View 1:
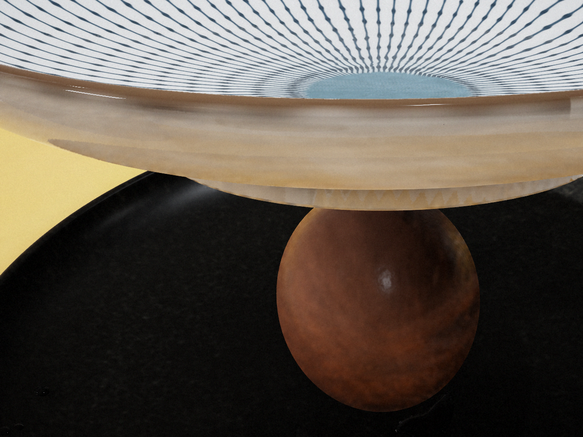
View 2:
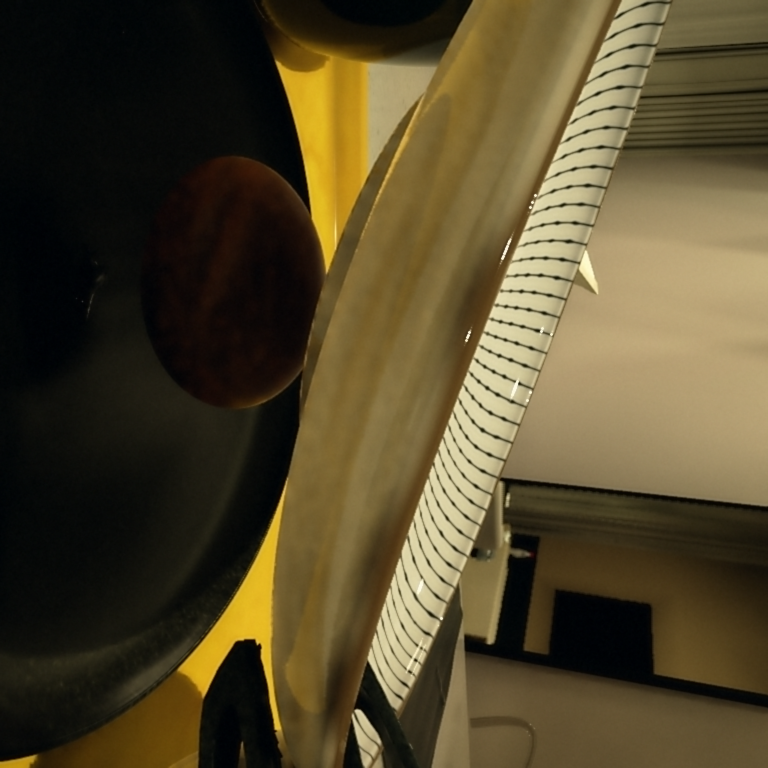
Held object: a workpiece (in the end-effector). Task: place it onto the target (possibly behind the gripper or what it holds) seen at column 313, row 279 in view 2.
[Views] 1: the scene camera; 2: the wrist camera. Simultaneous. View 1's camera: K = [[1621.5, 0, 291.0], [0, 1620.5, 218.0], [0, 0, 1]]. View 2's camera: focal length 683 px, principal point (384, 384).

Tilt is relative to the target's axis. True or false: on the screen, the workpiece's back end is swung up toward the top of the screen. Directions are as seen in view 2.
False

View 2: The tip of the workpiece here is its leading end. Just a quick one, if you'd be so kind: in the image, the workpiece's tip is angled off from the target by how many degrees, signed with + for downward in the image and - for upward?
-17°

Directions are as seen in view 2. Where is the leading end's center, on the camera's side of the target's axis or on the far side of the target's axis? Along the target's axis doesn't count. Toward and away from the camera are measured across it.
camera's side

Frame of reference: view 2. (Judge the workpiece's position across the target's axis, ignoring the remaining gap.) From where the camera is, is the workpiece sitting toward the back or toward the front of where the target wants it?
front

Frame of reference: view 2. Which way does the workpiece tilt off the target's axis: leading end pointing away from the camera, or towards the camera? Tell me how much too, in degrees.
0 deg

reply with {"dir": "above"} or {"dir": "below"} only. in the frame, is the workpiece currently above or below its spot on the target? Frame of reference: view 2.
{"dir": "below"}

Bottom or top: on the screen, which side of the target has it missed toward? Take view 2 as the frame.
bottom
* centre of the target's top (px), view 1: (373, 226)
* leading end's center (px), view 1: (380, 139)
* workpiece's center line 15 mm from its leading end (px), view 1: (381, 64)
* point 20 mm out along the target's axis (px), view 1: (369, 143)
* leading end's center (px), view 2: (397, 285)
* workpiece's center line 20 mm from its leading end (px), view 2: (484, 315)
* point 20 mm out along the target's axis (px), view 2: (397, 281)
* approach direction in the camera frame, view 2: [-0.95, -0.07, 0.29]
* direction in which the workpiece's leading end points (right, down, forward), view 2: [-0.91, -0.35, 0.24]
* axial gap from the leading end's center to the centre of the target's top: 20.6 mm
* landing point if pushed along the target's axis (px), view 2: (309, 282)
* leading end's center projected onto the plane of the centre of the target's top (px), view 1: (383, 225)

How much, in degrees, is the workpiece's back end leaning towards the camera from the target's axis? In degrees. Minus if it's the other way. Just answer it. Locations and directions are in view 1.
-16

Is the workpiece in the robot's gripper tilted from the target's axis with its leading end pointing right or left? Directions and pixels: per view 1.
left

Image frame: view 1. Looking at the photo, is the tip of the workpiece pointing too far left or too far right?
It's pointing too far left.
